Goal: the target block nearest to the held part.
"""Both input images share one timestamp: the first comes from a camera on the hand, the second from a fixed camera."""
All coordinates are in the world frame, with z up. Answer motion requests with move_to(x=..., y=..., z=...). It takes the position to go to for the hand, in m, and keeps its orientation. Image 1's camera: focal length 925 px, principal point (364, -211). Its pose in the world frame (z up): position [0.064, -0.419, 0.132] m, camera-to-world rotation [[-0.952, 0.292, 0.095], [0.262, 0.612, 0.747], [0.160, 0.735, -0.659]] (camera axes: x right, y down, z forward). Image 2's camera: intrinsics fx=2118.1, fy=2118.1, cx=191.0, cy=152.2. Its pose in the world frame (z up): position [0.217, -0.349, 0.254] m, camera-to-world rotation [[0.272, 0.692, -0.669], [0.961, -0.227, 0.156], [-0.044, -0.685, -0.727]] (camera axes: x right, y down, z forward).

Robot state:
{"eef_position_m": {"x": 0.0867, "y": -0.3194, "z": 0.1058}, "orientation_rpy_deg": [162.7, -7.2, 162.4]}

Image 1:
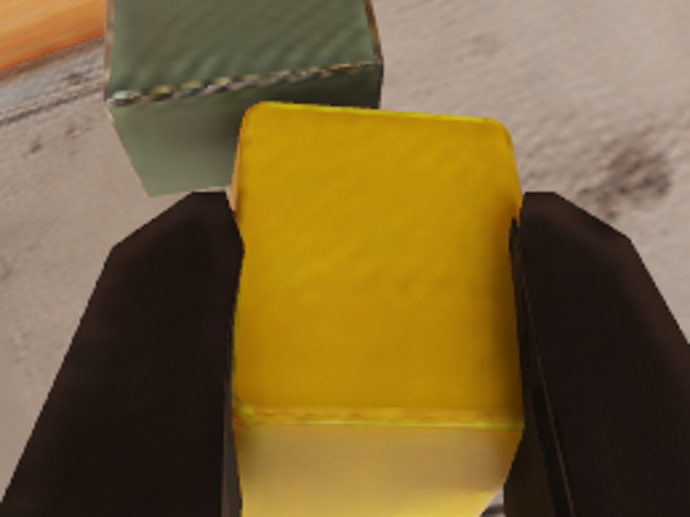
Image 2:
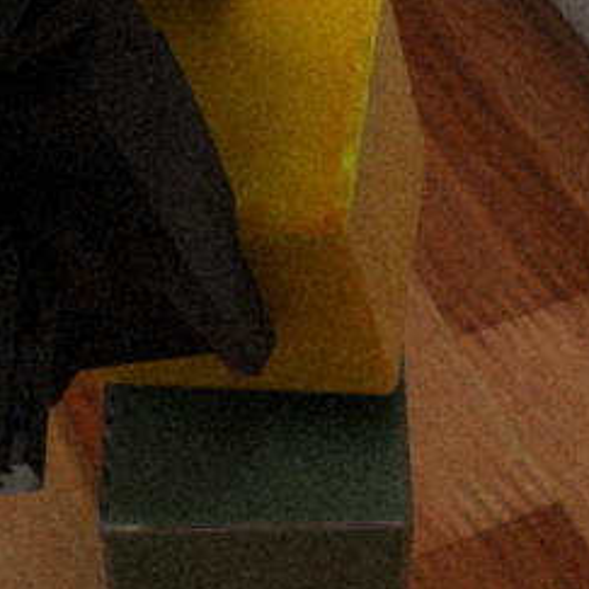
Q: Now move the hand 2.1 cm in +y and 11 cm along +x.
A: move_to(x=0.1967, y=-0.2984, z=0.1058)
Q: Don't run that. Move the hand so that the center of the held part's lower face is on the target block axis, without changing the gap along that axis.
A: move_to(x=0.0970, y=-0.3239, z=0.1058)
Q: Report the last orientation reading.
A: [162.7, -7.2, 162.4]
